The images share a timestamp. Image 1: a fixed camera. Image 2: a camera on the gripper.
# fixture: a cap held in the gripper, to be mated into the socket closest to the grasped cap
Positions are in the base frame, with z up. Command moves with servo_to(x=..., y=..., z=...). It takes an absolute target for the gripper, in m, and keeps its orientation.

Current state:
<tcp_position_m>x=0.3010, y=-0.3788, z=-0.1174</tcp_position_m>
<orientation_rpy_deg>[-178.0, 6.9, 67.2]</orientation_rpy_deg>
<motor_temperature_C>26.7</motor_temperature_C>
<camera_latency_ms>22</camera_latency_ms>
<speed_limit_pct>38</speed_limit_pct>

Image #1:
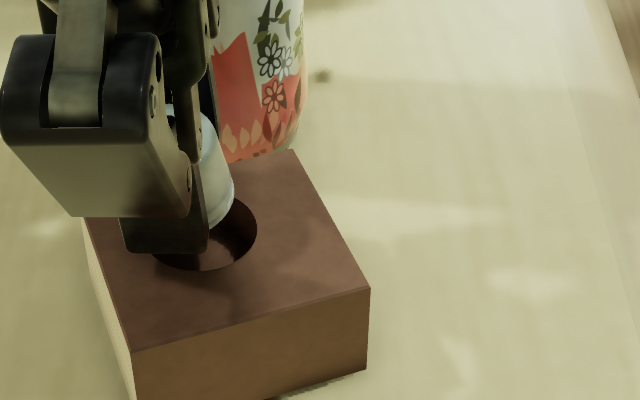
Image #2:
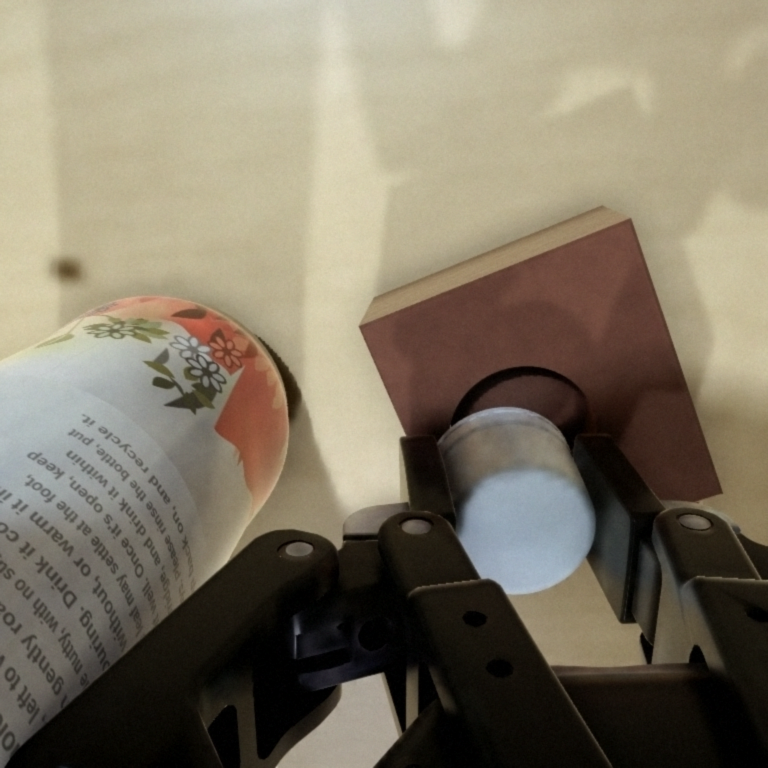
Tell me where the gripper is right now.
x=0.3010, y=-0.3788, z=-0.1174

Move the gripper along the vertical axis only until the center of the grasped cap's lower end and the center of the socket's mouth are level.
servo_to(x=0.3010, y=-0.3788, z=-0.1243)

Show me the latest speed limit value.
38%
